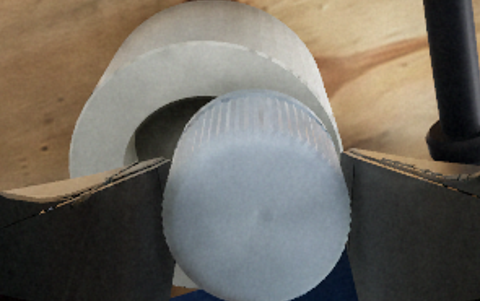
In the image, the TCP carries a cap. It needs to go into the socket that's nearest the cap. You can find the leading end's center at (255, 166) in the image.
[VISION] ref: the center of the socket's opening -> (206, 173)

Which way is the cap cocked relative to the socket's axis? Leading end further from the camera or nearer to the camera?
further
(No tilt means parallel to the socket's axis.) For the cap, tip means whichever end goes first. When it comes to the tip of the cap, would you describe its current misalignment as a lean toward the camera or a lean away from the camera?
Away
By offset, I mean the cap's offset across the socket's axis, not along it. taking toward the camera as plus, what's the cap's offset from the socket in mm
+3 mm
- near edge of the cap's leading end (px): (259, 88)
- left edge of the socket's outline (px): (122, 170)
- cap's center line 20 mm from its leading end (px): (255, 214)
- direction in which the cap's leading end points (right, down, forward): [0.03, -0.18, 0.98]
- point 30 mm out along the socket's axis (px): (195, 267)
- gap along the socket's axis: 2 mm
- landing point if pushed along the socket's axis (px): (254, 160)
